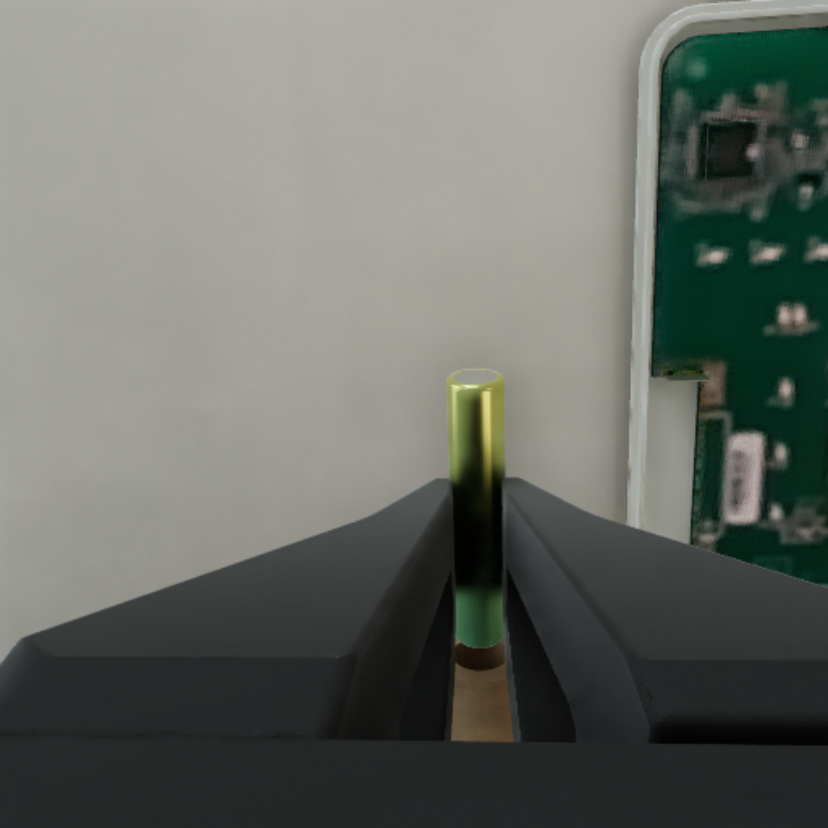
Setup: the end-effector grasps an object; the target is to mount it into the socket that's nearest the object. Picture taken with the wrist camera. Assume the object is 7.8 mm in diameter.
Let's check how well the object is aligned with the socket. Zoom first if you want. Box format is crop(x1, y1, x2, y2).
crop(330, 430, 690, 790)
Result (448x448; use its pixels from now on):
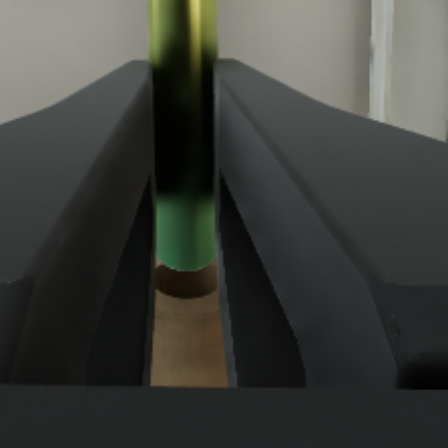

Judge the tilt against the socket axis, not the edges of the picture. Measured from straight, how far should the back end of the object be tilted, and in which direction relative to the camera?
5°, away from the camera

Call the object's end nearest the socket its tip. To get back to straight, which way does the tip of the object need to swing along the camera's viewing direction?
Toward the camera

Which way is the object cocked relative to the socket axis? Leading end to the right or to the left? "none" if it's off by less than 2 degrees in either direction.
none

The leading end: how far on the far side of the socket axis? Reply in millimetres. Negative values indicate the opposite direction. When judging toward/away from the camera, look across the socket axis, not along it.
-5.2

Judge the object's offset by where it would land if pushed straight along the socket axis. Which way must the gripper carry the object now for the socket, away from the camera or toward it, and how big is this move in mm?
Away from the camera, 5.2 mm.
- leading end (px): [186, 257]
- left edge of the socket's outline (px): [151, 277]
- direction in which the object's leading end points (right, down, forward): [0.04, 0.93, 0.37]
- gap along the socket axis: 6.2 mm
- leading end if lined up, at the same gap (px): [185, 234]
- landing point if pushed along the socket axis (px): [187, 302]
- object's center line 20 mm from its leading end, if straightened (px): [181, 105]
